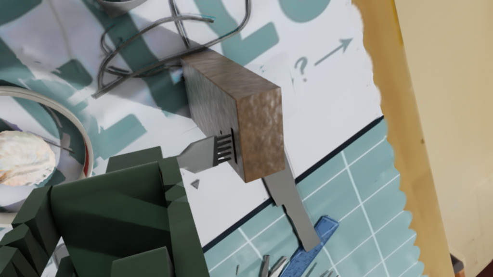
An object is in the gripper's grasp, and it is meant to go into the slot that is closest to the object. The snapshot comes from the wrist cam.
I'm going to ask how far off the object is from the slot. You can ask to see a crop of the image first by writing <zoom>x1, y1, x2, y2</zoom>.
<zoom>160, 90, 260, 190</zoom>
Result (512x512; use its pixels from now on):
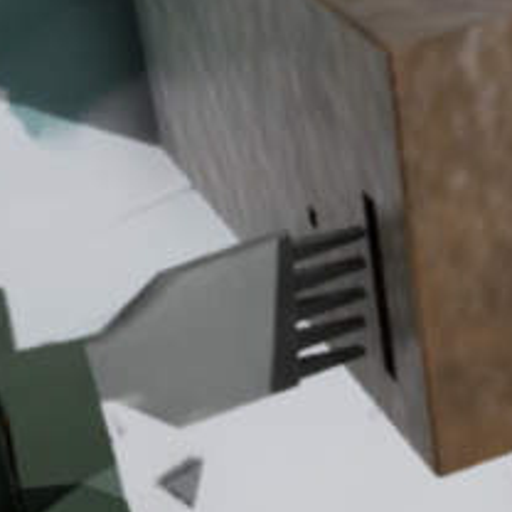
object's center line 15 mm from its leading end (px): [227, 332]
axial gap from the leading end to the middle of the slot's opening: 0.5 mm
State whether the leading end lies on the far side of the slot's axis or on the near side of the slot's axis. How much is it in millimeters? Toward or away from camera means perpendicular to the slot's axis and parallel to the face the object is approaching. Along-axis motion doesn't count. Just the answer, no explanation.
3.1 mm to the far side
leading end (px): [366, 290]
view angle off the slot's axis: 72.9°
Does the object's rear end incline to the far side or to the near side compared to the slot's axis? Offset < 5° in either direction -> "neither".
neither
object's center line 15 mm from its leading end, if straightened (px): [227, 333]
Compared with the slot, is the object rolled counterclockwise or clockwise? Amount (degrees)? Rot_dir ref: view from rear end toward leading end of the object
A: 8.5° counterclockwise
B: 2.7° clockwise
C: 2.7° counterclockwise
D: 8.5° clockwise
D
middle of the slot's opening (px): [380, 289]
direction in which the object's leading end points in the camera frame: [0.90, -0.27, 0.35]
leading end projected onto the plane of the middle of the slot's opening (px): [370, 288]
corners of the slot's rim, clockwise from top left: [361, 189], [374, 201], [397, 385], [385, 370]
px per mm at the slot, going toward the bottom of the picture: 10.0
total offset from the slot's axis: 3.1 mm
